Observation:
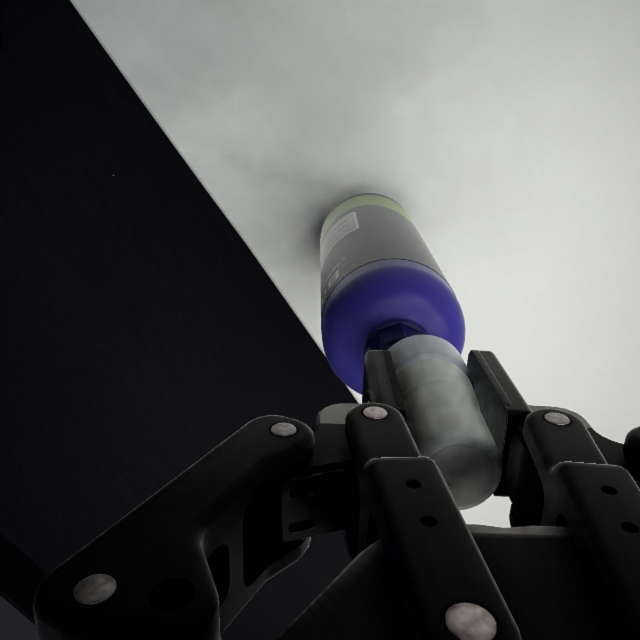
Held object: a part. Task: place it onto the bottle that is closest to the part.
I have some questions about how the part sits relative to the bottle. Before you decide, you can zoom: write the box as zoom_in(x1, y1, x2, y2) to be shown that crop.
zoom_in(230, 200, 540, 510)
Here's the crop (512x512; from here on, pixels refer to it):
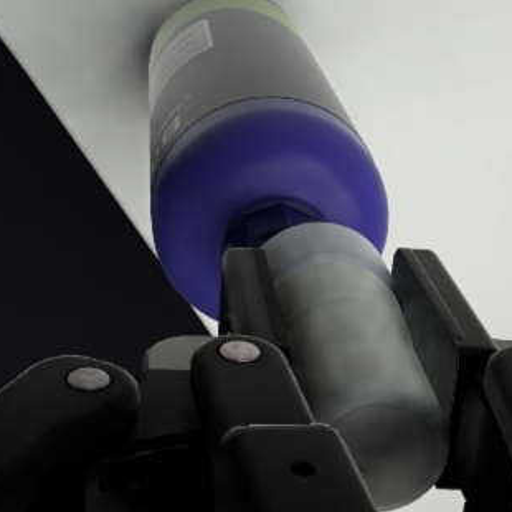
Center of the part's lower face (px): [314, 289]
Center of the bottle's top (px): [284, 273]
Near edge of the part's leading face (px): [295, 224]
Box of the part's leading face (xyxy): [241, 221, 387, 354]
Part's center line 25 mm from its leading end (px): [340, 357]
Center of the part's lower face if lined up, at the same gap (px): [294, 313]
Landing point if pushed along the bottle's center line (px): [302, 251]
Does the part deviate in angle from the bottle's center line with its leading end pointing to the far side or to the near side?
Far side
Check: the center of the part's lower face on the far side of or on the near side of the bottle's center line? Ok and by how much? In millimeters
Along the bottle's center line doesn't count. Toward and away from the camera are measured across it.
3.4 mm to the near side
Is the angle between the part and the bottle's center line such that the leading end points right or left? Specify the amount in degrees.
1° left
